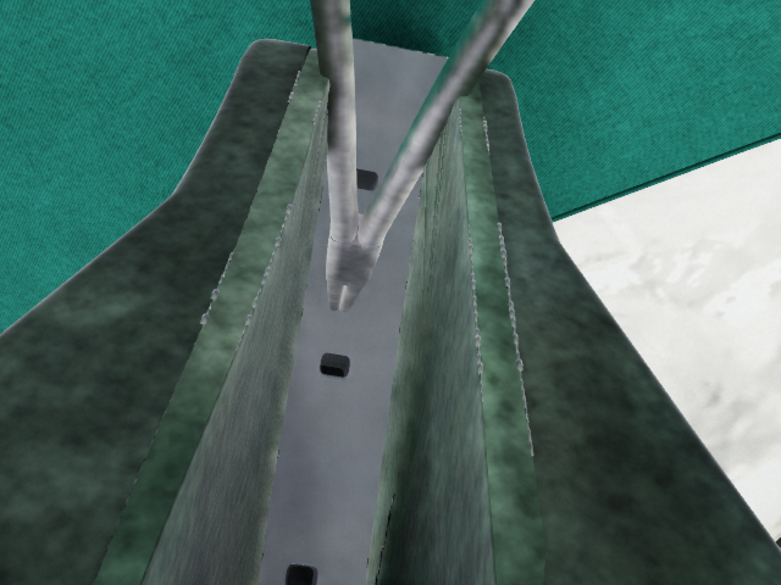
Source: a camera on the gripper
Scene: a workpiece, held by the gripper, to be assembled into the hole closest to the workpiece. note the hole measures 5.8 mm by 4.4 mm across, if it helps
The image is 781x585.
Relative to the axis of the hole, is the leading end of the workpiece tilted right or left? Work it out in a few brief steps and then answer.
Leading end at (339, 306)
50 mm back along its center line: (368, 194)
If it were straight, that would be at (379, 192)
The difference has a component of 11.6 px left
At about 8.41 px/mm, that's 11.6 / 8.41 = 1.4 mm
Its back end leans asin(1.4 / 50) = 2° that way, so its leading end points right
=> right
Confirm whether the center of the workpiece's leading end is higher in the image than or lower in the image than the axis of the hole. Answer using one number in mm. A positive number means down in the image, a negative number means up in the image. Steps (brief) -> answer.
Leading end at (339, 306), hole at (335, 365)
Gap along the axis ≈ 27.1 mm
Pushed straight in, it lands at (325, 343)
Its miss has a component of 21.0 px up in the image
Scale that way ≈ 4.94 px/mm
Offset = 21.0 / 4.94 = 4.3 mm
=> -4.3
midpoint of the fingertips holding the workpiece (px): (372, 182)
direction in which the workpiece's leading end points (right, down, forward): [-0.12, 0.28, 0.95]
